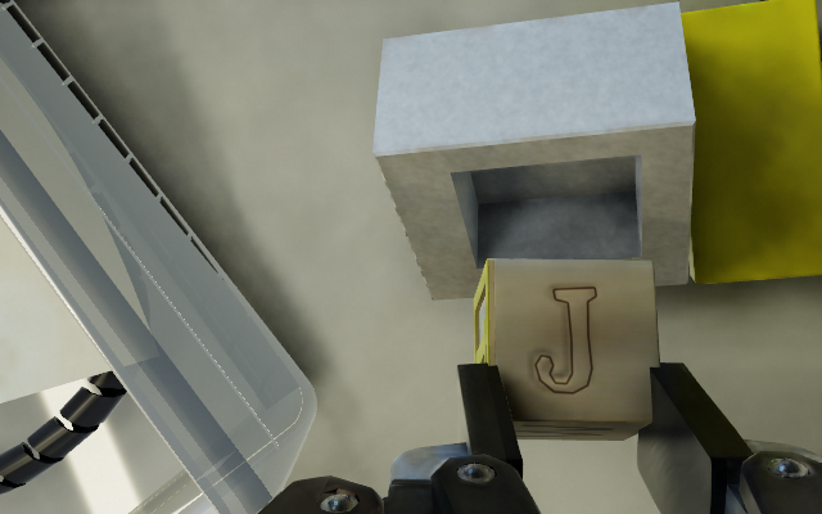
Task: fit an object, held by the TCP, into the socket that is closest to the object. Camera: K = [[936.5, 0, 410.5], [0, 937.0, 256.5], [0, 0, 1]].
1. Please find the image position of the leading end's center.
x=557, y=280
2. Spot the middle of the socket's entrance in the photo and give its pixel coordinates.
x=551, y=217
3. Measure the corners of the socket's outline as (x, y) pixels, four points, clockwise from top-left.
x=447, y=172, x=641, y=154, x=643, y=257, x=477, y=268
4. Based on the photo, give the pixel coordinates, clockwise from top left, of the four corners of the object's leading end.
x=485, y=257, x=654, y=259, x=618, y=300, x=473, y=298
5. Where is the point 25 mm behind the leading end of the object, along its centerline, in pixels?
x=561, y=409
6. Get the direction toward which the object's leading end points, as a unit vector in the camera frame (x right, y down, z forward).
[0.01, -0.95, 0.30]
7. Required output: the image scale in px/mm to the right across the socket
5.1
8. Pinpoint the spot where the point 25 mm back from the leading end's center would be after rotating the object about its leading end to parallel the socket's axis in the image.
x=561, y=399
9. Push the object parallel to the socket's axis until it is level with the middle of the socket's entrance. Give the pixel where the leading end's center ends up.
x=555, y=225
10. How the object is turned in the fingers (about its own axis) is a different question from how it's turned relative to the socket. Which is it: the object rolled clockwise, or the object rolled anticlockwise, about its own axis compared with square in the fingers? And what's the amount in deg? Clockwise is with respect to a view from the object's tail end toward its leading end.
anticlockwise, 0.9°
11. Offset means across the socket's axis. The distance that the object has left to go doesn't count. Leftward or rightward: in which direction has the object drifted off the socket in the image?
Rightward
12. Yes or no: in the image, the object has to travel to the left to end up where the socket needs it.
Yes
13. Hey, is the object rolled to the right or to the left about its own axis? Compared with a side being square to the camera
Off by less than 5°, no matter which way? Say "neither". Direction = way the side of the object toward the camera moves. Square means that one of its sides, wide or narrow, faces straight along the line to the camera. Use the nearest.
right
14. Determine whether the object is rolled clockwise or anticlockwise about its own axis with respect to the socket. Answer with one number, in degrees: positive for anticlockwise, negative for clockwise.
-13.3
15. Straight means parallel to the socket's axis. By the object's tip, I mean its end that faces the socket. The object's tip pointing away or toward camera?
toward
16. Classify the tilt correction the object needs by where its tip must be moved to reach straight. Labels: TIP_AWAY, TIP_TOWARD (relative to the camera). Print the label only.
TIP_AWAY
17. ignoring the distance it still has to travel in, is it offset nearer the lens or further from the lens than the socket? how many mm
further from the lens, 3.1 mm
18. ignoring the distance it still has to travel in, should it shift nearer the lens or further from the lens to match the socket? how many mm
nearer the lens, 3.1 mm
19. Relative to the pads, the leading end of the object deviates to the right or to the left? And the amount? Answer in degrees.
right, 1.8°
